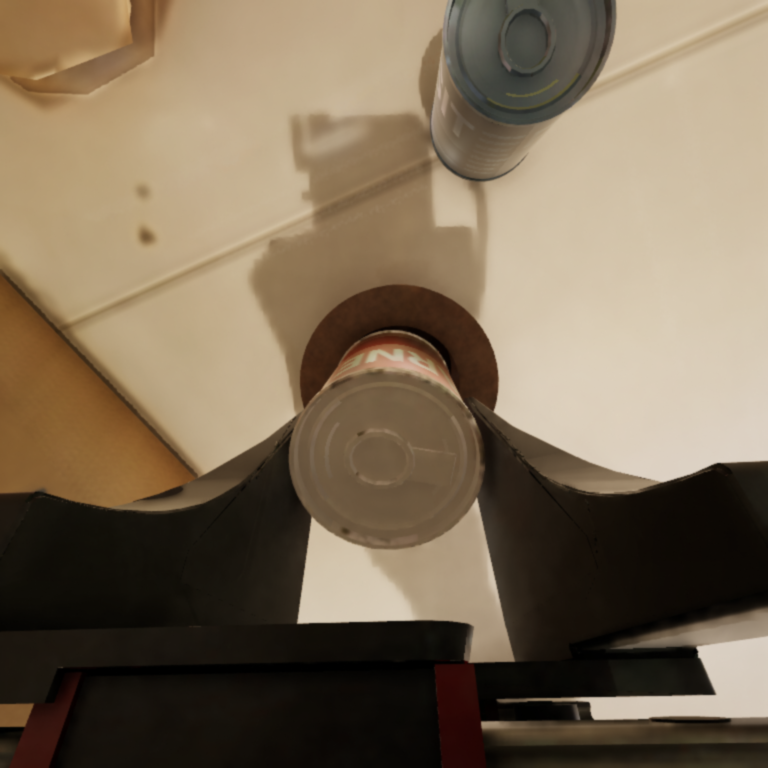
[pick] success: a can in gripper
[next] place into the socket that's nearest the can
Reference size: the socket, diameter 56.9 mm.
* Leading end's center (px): [392, 388]
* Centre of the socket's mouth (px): [398, 387]
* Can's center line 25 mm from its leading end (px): [391, 404]
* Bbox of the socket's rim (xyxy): [337, 325, 459, 444]
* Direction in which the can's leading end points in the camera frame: [0.04, -0.25, 0.97]
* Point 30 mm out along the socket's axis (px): [396, 406]
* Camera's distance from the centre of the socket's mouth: 19.2 cm
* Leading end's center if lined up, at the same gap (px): [397, 388]
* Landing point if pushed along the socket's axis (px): [392, 386]
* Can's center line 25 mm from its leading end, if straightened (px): [390, 403]
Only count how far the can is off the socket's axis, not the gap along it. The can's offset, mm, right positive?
-3 mm
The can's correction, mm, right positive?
3 mm
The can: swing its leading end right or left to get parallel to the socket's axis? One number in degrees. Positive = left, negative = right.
-0.7
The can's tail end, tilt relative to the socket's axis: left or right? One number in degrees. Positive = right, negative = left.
+0.7
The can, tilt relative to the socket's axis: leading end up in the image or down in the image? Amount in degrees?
0.3° up
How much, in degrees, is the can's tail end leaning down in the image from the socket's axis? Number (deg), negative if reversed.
+0.3
